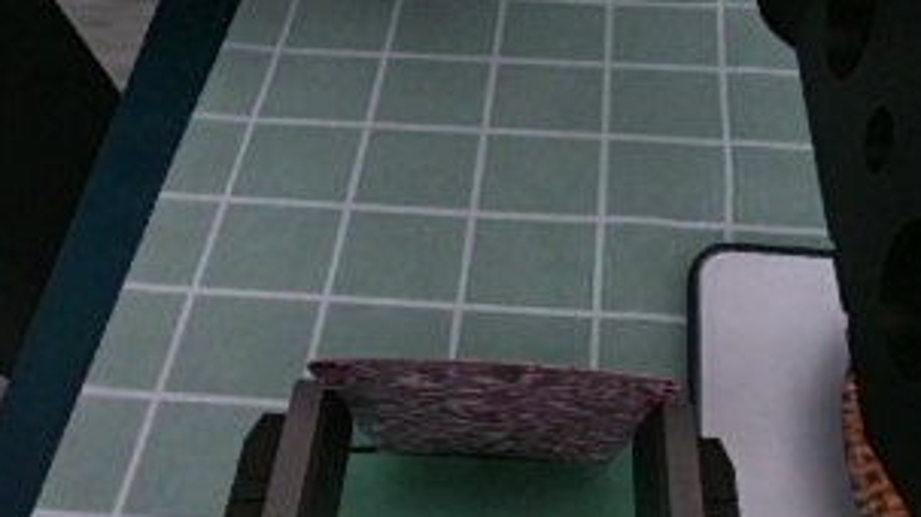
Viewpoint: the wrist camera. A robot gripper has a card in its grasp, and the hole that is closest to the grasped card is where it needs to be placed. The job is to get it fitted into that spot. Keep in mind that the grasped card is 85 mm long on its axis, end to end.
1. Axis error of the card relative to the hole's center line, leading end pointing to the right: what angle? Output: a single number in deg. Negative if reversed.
-1

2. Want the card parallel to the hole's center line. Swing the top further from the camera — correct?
Yes

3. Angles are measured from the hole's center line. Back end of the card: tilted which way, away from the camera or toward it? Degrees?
Toward the camera, 6°

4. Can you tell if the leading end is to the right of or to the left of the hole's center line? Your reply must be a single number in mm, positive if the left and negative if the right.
-10.4

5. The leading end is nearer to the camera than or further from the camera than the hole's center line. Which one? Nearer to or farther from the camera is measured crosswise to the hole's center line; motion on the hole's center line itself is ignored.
Nearer

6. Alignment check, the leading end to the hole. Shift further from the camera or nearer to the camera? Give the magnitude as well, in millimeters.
6.3 mm further

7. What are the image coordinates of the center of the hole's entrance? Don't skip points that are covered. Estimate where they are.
(449, 450)

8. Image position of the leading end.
(494, 457)

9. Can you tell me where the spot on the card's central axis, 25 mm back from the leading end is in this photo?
(494, 439)

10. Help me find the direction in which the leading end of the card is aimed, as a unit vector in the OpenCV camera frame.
[-0.04, 0.39, 0.92]

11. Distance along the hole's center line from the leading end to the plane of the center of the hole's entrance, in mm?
Unclear from this far: about 0 to 16 mm. A closer look would settle it.

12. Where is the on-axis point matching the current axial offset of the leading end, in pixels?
(447, 445)

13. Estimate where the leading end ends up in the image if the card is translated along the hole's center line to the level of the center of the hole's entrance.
(494, 462)
